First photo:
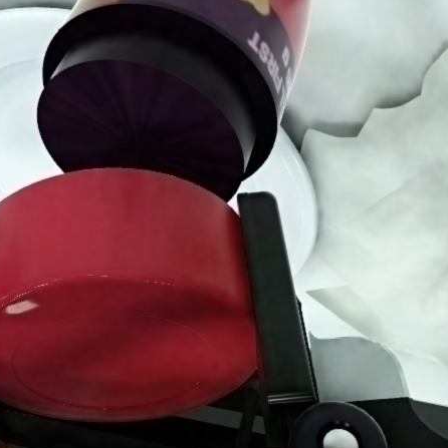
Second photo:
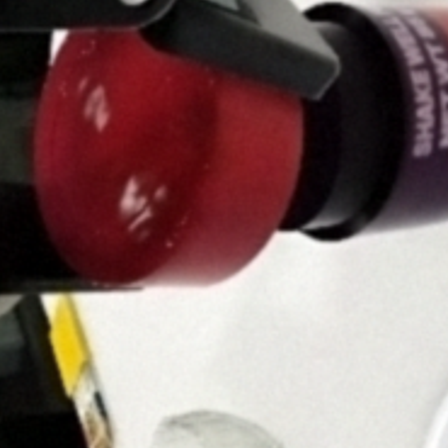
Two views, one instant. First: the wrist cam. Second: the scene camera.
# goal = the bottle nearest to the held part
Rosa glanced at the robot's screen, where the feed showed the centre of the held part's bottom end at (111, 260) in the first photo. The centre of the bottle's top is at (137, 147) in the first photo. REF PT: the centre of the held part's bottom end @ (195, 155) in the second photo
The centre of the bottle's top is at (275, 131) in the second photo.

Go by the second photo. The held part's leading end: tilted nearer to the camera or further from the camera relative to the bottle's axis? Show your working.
If it were straight, the held part would be seen about 62° from end-on
It's seen about 46° from end-on
Its tail end leans 62 - 46 = 16° nearer to the camera, so its leading end points further from the camera
=> further
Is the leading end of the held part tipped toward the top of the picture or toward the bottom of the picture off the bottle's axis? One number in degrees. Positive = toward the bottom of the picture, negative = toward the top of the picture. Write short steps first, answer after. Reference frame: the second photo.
Leading end at (195, 155)
20 mm back along its center line: (108, 136)
If it were straight, that would be at (93, 164)
The difference has a component of 26.4 px toward the top of the picture
At about 6.14 px/mm, that's 26.4 / 6.14 = 4.3 mm
Its tail end leans asin(4.3 / 20) = 12° that way, so its leading end points toward the bottom of the picture
=> 12
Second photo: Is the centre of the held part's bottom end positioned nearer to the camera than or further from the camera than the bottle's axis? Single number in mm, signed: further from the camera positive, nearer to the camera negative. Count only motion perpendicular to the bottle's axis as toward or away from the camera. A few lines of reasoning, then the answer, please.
The second photo: leading end at (195, 155), bottle at (275, 131)
The first photo: leading end at (111, 260), bottle at (137, 147)
Let g be the gap along the axis, d the offset away from the second photo's camera, and s the offset downward in the second photo
s ≈ 3.1 mm
In the second photo it looks 15.1 mm out along the axis: 0.82 g + 0.57 d - 0.01 s = 15.1
In the first photo it looks 4.5 mm across the axis (right is positive): -0.95 d - 0.31 s = 4.5
Solving: g = 22.4 mm, d = -5.7 mm
=> -5.7
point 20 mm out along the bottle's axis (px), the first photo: (100, 225)
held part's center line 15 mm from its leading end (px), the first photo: (112, 334)
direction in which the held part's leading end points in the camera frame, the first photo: [-0.03, -0.75, 0.66]
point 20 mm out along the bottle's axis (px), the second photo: (191, 138)
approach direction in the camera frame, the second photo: [0.88, -0.18, 0.44]
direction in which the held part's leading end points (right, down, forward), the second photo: [0.71, -0.01, 0.71]
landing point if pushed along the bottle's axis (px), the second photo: (293, 146)
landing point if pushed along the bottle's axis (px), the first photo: (150, 171)
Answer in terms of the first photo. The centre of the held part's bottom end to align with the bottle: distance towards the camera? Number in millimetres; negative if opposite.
4.9
